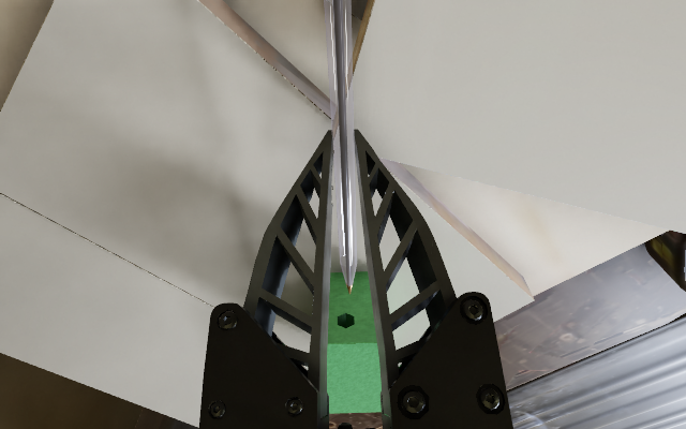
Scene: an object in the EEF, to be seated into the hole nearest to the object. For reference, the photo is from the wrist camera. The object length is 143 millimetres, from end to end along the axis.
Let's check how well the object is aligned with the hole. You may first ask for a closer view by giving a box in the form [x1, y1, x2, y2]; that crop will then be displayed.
[300, 240, 420, 360]
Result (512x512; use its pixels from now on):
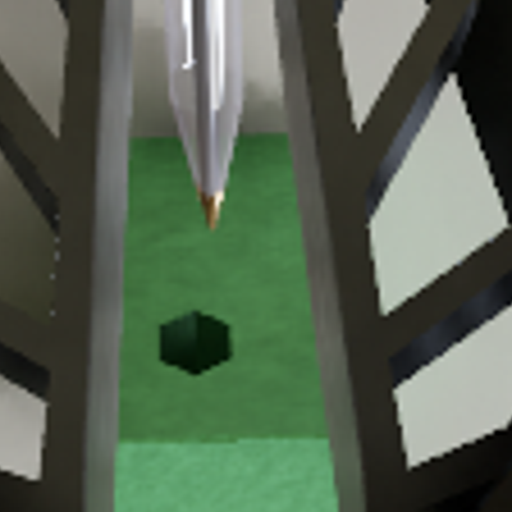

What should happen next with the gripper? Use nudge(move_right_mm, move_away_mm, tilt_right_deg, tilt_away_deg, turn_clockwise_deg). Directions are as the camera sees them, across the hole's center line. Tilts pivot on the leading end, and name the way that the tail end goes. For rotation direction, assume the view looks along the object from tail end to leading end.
nudge(-2.2, -1.7, 0, 1, 0)
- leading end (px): (212,227)
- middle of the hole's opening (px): (195,342)
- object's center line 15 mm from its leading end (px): (207,121)
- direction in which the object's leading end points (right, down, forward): [0.04, 0.78, 0.62]

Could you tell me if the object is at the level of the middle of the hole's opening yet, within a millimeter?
no
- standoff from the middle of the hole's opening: 15.7 mm
